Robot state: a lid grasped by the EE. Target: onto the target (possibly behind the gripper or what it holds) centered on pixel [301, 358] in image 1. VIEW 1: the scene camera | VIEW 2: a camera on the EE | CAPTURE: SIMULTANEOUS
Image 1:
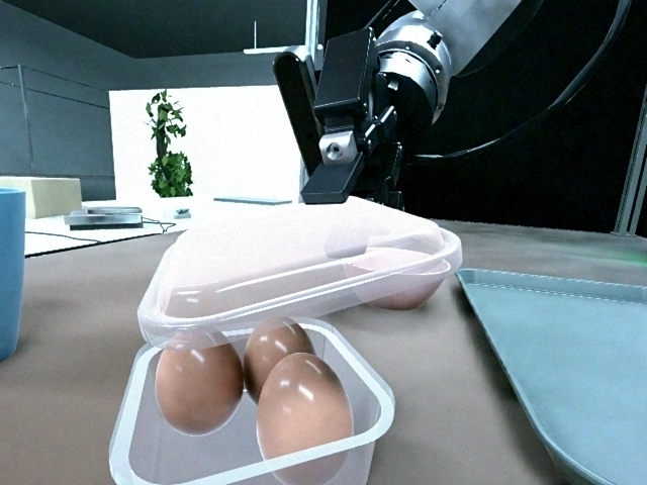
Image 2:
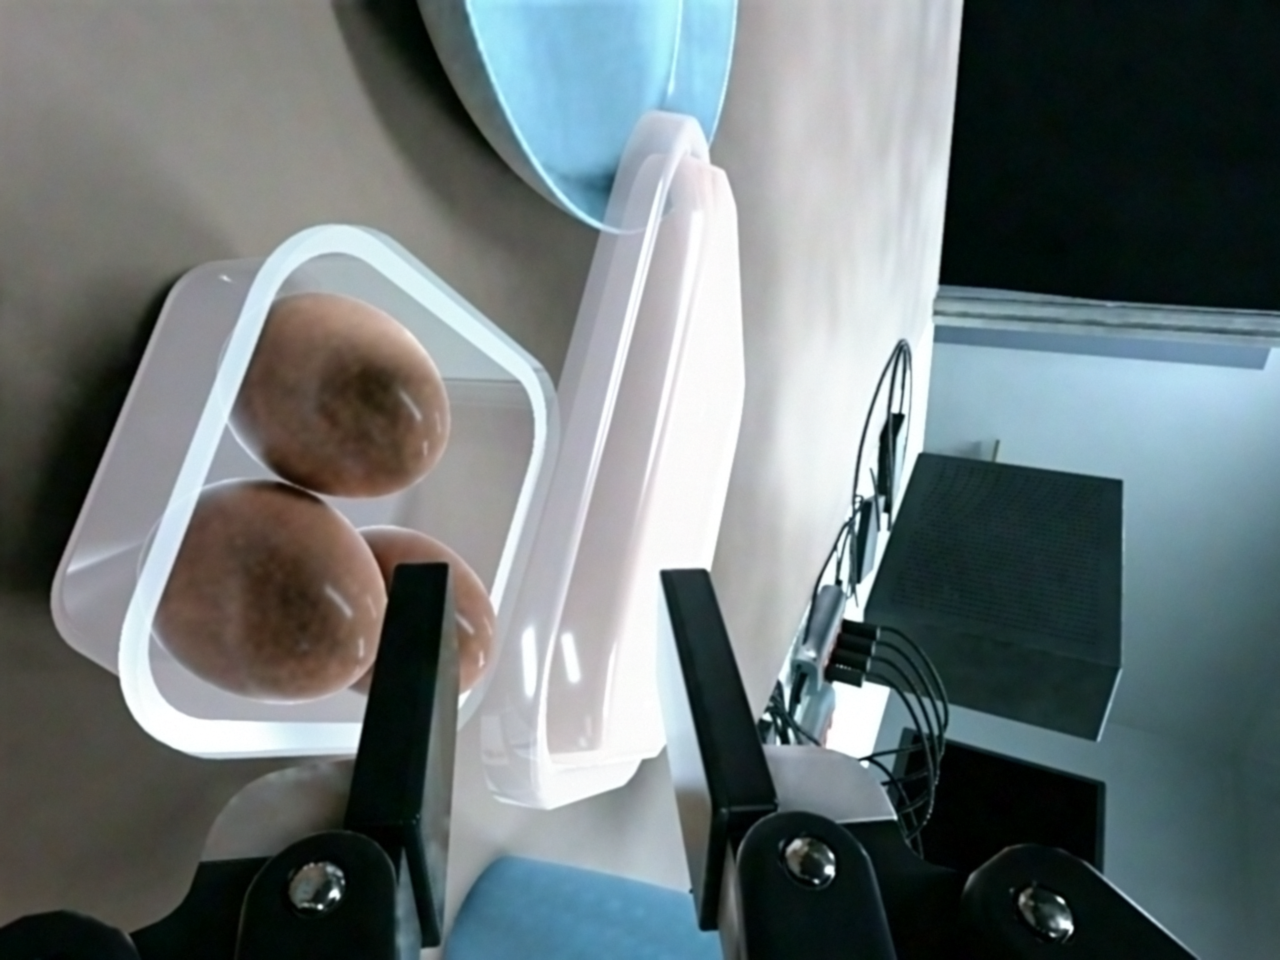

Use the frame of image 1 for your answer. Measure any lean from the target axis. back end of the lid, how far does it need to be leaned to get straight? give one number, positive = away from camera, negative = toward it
+7°

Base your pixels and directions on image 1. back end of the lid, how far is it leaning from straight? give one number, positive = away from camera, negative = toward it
-7°

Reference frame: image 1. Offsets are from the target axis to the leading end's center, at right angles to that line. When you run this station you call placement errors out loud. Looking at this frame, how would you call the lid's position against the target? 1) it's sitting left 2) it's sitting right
1

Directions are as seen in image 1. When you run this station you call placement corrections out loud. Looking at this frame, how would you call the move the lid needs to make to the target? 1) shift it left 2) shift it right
2

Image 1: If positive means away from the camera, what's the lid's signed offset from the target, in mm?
+3 mm

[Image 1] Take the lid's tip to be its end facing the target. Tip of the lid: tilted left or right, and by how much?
Right by 11°
